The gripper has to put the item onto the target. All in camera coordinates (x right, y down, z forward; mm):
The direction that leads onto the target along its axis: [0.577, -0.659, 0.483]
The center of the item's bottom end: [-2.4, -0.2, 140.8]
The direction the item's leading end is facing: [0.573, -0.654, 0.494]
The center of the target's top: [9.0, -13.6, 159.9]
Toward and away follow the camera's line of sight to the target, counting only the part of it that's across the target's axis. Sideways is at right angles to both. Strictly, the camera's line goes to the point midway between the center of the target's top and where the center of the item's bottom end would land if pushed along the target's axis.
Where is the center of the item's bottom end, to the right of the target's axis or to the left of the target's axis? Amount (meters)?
0.000 m
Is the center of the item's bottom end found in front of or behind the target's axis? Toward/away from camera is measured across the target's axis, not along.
in front
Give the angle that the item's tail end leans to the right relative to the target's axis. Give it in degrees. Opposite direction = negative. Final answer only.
0
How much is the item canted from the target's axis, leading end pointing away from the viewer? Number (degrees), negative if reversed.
+1
